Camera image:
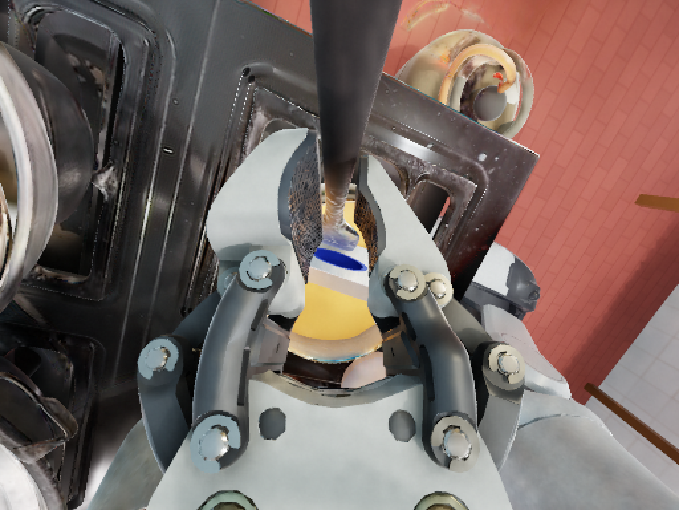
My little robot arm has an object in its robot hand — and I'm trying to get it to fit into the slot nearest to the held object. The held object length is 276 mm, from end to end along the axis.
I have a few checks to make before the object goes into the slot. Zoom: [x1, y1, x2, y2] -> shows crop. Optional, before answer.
[240, 90, 430, 280]
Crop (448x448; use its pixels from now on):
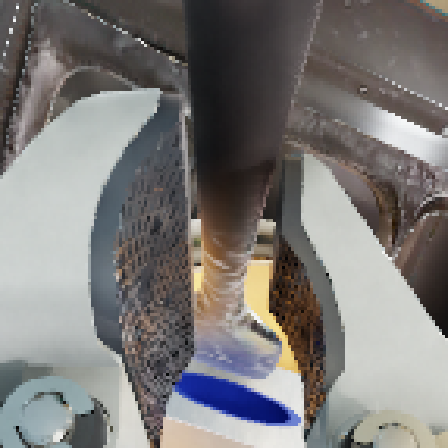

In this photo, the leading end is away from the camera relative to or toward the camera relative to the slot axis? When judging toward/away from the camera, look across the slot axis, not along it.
Away

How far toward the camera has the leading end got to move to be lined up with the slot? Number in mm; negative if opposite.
9.9

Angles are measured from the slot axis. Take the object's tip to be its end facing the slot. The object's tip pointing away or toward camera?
away

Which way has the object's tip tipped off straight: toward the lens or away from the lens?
Away from the lens, by 9°.

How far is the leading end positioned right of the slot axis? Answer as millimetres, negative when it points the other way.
-8.1

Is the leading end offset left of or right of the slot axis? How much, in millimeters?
Left, 8.1 mm

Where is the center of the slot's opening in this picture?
(231, 399)

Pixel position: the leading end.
(215, 367)

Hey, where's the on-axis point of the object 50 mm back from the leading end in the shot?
(219, 327)

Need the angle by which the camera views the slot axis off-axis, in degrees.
19 degrees

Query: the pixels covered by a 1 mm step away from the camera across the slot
2.6

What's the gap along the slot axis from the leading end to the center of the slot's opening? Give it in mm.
Hard to tell from this far: about 0 to 10 mm. A closer look would help.

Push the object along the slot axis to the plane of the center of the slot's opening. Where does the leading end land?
(215, 369)

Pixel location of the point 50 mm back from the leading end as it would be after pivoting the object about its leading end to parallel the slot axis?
(226, 304)
